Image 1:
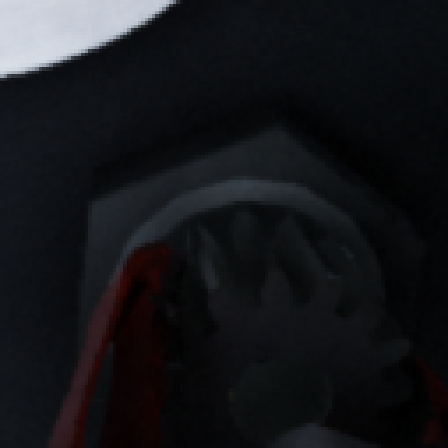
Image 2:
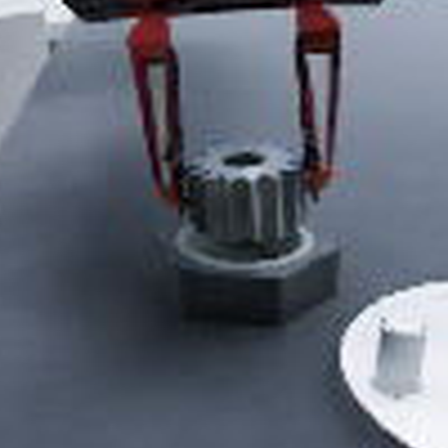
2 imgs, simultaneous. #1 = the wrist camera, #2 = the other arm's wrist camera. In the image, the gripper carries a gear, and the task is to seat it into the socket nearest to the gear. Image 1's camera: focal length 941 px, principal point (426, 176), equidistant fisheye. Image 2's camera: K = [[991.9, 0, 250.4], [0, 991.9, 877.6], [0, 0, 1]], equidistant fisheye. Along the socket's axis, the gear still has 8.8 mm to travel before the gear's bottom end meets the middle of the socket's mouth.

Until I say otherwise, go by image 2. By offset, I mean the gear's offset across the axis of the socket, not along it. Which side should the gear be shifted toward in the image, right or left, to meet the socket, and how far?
Left, 1.8 mm

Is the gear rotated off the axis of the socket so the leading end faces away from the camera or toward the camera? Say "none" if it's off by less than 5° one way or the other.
none

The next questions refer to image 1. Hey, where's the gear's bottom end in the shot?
(248, 326)

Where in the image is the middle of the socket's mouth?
(247, 315)

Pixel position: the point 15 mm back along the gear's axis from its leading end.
(266, 368)

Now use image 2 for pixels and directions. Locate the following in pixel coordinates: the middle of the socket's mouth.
(244, 238)

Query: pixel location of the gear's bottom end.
(249, 220)

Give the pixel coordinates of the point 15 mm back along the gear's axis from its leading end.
(246, 184)

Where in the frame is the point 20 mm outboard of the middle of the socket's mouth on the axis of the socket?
(244, 192)

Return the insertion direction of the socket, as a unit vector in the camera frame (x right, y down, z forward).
[-0.01, 0.47, 0.88]

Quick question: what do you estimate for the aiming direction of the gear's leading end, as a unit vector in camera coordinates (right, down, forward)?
[0.07, 0.46, 0.89]

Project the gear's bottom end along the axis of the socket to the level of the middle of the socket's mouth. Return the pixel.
(249, 240)

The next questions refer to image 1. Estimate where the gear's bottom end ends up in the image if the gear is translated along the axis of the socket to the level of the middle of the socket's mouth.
(243, 305)
